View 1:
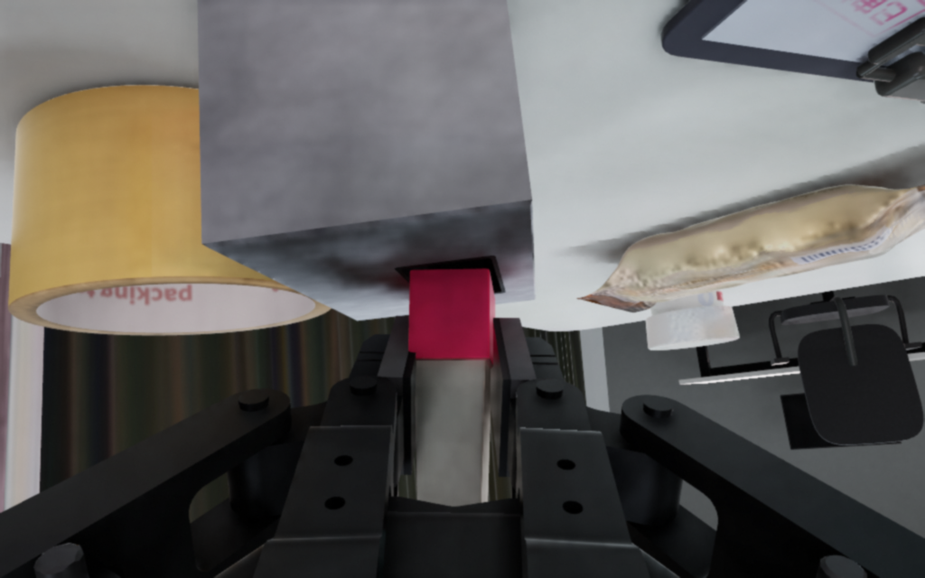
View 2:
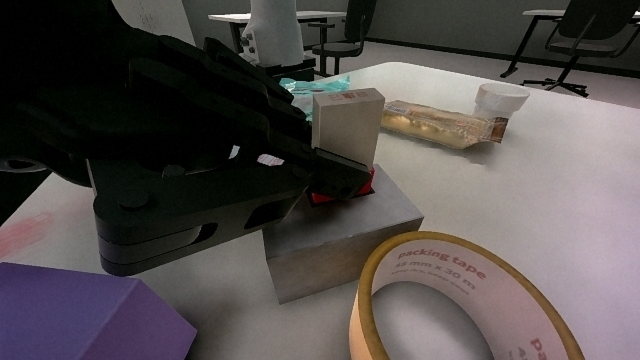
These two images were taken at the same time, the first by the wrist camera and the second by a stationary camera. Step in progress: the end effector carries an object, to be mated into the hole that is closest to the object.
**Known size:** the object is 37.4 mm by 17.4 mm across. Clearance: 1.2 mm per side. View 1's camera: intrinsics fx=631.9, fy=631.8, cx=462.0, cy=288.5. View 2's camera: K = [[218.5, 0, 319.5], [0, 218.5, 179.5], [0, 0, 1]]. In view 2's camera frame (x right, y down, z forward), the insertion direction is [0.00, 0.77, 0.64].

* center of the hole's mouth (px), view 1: [457, 281]
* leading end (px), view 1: [457, 286]
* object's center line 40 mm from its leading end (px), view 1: [456, 455]
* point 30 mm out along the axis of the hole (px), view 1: [469, 405]
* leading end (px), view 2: [338, 188]
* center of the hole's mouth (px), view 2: [338, 189]
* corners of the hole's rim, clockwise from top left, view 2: [306, 185], [359, 174], [372, 192], [314, 206]
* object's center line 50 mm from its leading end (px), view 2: [346, 121]
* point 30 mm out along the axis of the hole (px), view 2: [341, 151]
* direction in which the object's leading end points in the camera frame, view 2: [-0.02, 0.70, 0.71]
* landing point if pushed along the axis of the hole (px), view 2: [338, 189]
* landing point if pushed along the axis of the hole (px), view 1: [456, 281]

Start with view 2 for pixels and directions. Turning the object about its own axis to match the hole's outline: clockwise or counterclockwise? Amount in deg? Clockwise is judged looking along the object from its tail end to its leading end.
counterclockwise, 2°

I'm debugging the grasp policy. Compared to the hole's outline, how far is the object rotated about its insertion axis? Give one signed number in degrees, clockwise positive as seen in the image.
2°

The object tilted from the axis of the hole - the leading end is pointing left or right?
left

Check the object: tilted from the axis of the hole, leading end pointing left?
yes

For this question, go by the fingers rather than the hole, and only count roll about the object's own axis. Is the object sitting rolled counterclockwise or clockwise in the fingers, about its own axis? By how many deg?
counterclockwise, 5°

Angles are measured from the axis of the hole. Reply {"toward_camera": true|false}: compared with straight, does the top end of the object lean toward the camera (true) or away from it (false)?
{"toward_camera": true}
